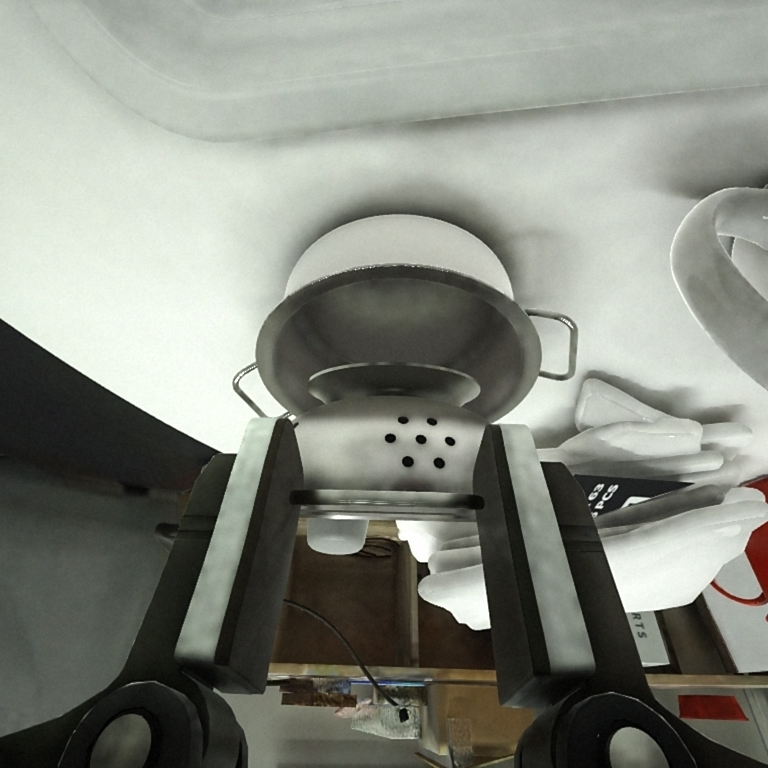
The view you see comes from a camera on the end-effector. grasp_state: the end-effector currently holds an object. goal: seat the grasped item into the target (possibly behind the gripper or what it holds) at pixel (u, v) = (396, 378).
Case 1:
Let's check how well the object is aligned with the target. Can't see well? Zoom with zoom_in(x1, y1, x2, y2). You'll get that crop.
zoom_in(190, 100, 640, 550)
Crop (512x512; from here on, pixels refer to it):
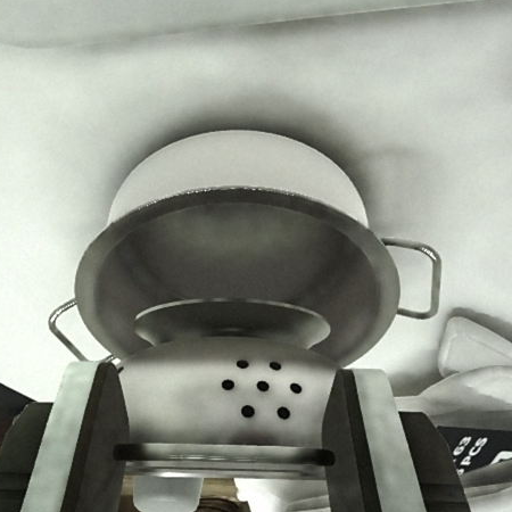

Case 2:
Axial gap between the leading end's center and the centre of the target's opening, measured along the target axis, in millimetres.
11 mm

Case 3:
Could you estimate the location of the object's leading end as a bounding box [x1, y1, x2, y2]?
[133, 298, 330, 351]

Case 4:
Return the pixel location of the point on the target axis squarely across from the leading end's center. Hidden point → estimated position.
(234,345)

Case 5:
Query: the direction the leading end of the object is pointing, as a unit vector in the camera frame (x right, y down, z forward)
[0.02, -0.96, 0.28]

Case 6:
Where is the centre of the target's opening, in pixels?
(235,316)

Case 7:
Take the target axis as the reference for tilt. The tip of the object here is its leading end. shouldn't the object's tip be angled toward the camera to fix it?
no

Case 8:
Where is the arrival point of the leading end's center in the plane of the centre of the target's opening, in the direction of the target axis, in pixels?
(231,300)

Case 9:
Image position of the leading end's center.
(231,329)

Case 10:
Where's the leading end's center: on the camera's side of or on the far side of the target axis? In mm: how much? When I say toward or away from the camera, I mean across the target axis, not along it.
Camera's side, 8 mm

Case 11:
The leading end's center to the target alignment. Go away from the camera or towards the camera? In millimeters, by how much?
Away, 8 mm
